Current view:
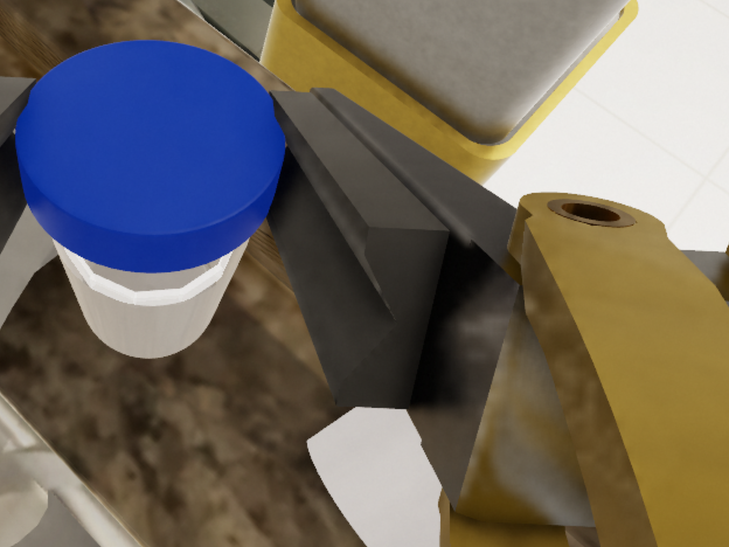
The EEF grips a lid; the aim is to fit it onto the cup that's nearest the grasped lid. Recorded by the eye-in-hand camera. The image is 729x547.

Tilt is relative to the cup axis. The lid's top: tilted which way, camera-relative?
Away from the camera.
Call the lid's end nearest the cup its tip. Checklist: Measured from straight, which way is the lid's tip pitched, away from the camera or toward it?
The tip is pitched 12.4° toward the camera.
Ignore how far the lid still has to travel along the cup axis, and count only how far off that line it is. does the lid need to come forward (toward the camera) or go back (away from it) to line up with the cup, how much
back, 3.4 mm
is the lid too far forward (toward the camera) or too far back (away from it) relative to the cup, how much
too far forward, 3.4 mm
